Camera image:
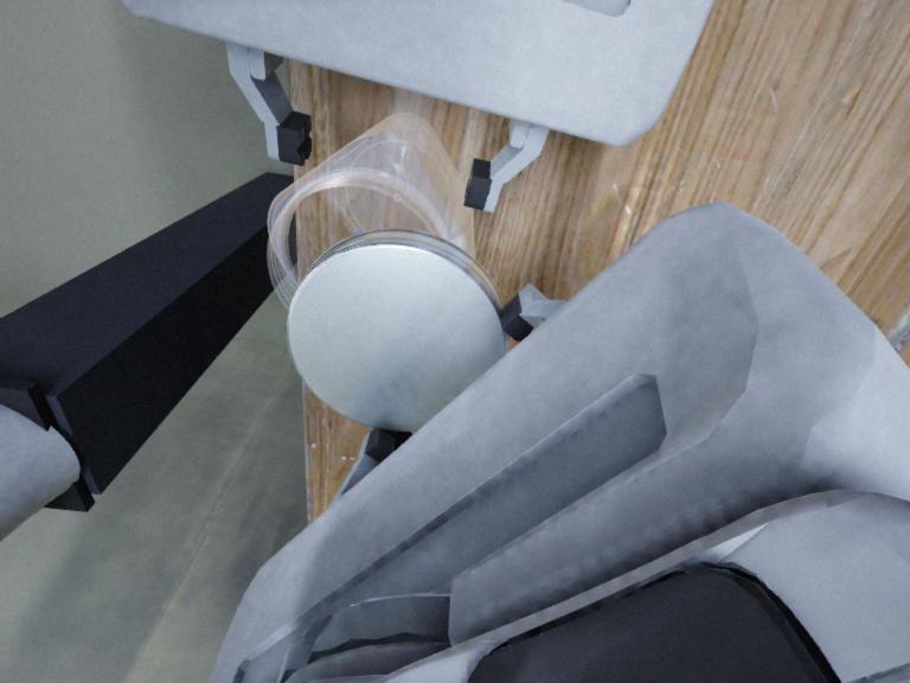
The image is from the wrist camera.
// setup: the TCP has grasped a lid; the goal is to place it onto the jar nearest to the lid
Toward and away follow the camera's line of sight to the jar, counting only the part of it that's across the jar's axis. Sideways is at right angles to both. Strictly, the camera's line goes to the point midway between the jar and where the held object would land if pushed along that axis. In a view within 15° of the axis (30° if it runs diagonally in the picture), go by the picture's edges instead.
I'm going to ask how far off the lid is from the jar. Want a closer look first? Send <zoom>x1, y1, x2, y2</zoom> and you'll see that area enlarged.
<zoom>110, 0, 590, 480</zoom>
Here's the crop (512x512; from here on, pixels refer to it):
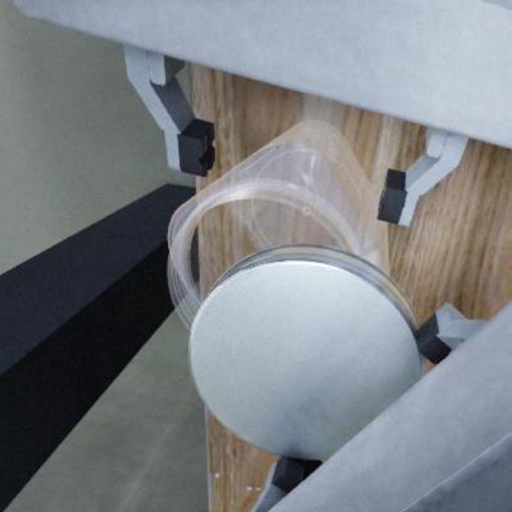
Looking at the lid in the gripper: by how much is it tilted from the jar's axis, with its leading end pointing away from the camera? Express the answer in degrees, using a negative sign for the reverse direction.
1
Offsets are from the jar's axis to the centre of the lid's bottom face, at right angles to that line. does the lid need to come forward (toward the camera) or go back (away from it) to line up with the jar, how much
forward, 5.4 mm
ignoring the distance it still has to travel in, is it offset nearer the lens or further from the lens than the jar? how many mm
further from the lens, 5.4 mm
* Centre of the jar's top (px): (264, 294)
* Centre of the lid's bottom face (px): (311, 352)
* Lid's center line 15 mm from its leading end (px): (306, 373)
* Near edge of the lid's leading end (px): (352, 251)
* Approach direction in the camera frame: [0.02, -0.54, 0.84]
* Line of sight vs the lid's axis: 31°
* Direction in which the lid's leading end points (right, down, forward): [0.02, -0.52, 0.85]
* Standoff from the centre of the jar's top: 0.0204 m
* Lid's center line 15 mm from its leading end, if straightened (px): (305, 374)
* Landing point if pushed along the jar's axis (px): (317, 326)
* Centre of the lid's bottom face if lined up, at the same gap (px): (252, 317)
